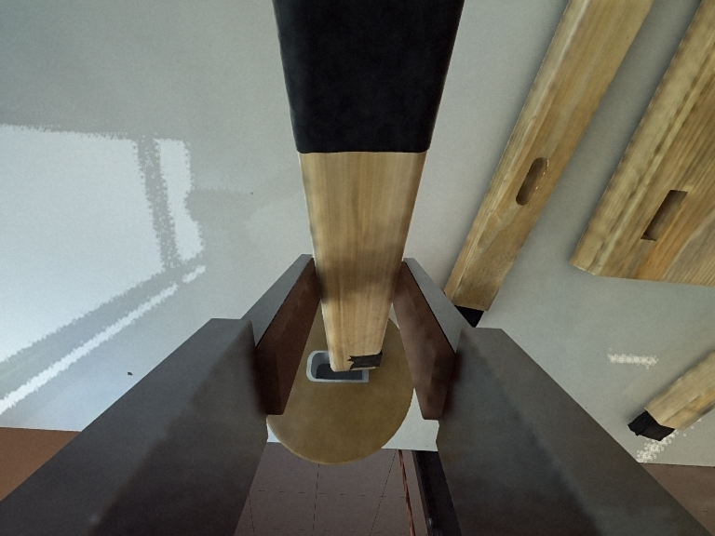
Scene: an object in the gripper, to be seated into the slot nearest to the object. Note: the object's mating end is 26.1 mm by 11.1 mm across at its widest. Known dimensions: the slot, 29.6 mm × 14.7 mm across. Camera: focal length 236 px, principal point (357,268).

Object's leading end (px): (354,361)
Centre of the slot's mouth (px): (337,365)
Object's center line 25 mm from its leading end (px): (354,341)
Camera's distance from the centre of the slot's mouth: 14.3 cm
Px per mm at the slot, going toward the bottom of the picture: 1.9
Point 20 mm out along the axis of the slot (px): (336,354)
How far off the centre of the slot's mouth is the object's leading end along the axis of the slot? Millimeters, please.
Can't tell exactly when looking along the axis: about 0 to 15 mm. A look from the side would settle it.
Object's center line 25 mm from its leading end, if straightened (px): (354,347)
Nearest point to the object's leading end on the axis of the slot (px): (337,364)
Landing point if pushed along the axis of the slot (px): (354,362)
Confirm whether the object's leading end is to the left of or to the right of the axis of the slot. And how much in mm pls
9.0 mm right
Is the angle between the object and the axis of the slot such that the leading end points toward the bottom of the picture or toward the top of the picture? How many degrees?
6.2° down
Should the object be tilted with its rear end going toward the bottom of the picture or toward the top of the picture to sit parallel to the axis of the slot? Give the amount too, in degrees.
6.2° down
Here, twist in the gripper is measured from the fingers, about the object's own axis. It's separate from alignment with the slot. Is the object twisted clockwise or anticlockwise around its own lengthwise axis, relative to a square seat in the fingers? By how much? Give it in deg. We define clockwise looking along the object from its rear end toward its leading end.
6.5° anticlockwise
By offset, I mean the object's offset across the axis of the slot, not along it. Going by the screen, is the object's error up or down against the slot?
The error is up on the screen.
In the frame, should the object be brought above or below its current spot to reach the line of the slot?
Below
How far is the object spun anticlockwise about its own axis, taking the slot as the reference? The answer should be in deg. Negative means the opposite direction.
5.1
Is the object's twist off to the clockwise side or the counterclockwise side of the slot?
counterclockwise
